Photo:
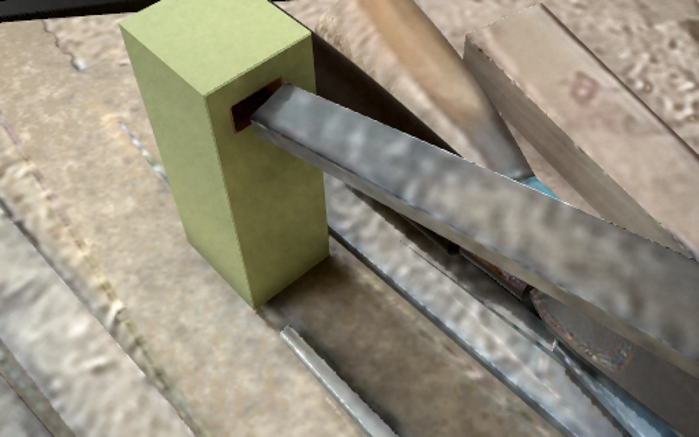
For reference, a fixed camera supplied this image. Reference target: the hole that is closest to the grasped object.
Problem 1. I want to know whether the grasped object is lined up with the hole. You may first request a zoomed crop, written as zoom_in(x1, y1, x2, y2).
zoom_in(190, 30, 440, 280)
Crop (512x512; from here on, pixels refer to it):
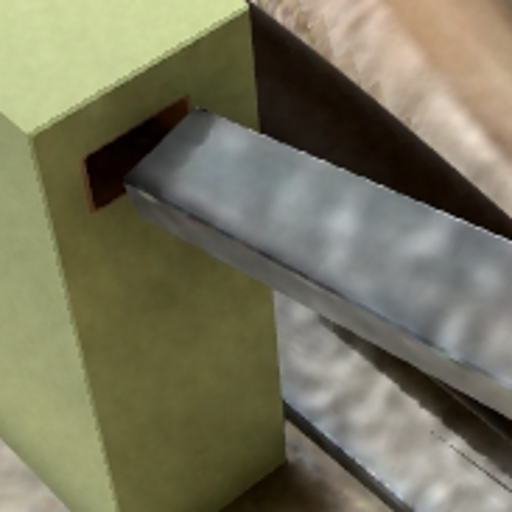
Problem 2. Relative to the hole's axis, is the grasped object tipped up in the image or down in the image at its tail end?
up
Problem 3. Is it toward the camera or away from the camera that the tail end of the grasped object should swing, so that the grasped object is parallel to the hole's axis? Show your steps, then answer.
If it were straight, the grasped object would be seen about 52° from end-on
It's seen about 57° from end-on
Its tail end leans 57 - 52 = 5° away from the camera, so its leading end points toward the camera
Answer: toward
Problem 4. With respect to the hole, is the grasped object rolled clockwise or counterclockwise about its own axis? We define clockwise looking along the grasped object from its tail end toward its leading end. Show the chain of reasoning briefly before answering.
Across its leading end, its midline runs from [130, 198] to [194, 120]
Matched to the hole, that would run from [127, 190] to [196, 128]
So it's rolled about 12° counterclockwise
Answer: counterclockwise
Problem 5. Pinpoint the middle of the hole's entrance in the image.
[140, 154]
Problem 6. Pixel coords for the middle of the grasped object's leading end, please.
[162, 159]
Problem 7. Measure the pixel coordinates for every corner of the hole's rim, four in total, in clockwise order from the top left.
[84, 158], [185, 96], [192, 150], [95, 211]
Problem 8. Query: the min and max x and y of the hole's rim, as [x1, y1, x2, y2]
[84, 96, 192, 211]
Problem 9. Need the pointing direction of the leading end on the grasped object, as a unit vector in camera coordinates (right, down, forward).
[-0.81, -0.43, 0.41]
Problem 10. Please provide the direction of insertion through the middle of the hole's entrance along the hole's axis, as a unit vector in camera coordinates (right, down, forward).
[-0.67, -0.57, 0.47]
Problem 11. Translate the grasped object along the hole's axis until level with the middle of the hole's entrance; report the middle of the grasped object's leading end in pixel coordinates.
[150, 149]
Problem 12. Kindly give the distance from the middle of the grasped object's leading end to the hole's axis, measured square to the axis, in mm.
1.6 mm
